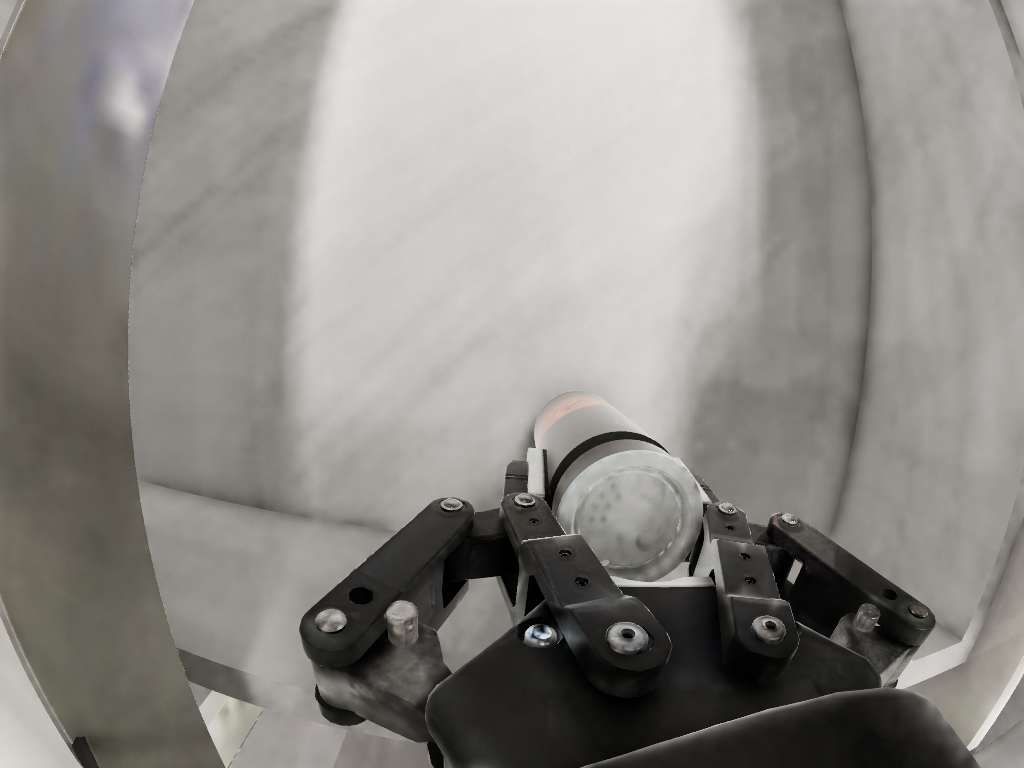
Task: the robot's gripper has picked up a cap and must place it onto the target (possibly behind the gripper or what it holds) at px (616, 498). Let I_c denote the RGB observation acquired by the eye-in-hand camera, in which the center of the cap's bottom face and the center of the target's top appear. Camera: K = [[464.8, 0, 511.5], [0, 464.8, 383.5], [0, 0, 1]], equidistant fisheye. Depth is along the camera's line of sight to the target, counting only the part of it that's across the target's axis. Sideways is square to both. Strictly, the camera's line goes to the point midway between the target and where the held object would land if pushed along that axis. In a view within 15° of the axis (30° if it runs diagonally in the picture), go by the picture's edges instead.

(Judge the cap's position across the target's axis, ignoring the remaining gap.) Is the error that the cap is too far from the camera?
Yes

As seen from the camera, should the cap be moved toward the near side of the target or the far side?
near

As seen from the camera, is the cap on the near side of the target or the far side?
far
